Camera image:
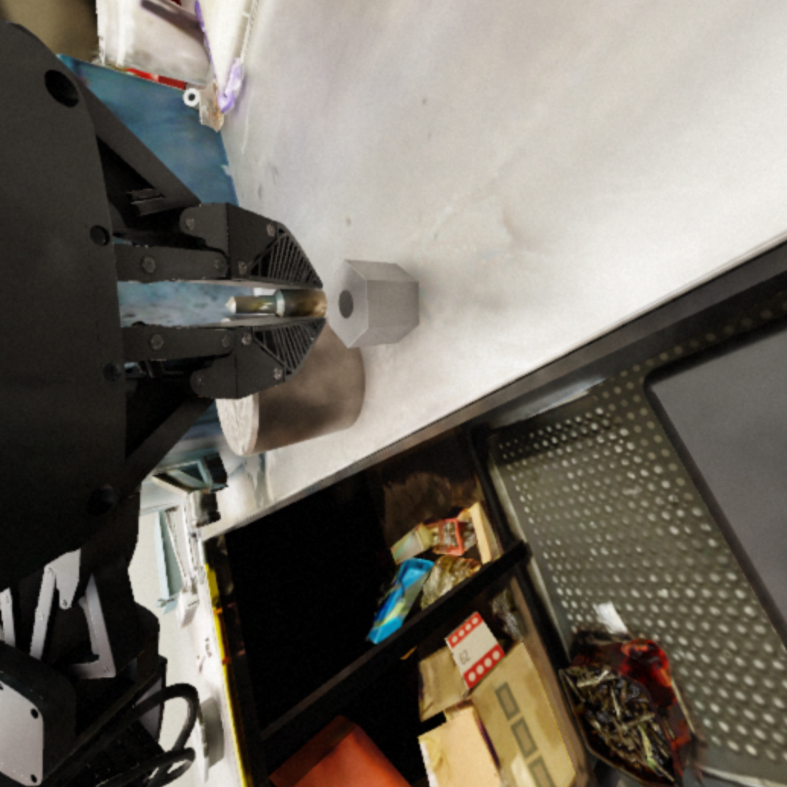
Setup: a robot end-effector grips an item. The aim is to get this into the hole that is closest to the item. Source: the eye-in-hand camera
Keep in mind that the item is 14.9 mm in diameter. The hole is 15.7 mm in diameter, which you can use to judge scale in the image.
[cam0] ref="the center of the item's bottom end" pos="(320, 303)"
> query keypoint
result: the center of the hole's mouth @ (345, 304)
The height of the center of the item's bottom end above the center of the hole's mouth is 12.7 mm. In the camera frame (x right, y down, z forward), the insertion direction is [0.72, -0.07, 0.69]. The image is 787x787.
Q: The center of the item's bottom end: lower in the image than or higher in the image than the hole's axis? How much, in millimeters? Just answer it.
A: higher, 0.6 mm
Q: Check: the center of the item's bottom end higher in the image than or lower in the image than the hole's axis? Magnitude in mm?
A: higher, 0.6 mm
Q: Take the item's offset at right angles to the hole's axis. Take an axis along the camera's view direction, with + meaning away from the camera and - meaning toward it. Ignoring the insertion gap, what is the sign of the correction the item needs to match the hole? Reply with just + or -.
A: -
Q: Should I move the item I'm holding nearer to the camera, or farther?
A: I should move it nearer.
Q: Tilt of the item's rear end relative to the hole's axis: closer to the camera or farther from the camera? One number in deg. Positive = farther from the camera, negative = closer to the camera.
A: 1
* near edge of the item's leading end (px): (327, 303)
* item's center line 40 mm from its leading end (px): (237, 305)
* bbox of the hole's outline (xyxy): [338, 289, 353, 318]
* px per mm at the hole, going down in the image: 1.8
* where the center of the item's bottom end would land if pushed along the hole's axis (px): (342, 303)
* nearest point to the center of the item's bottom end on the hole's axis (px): (323, 304)
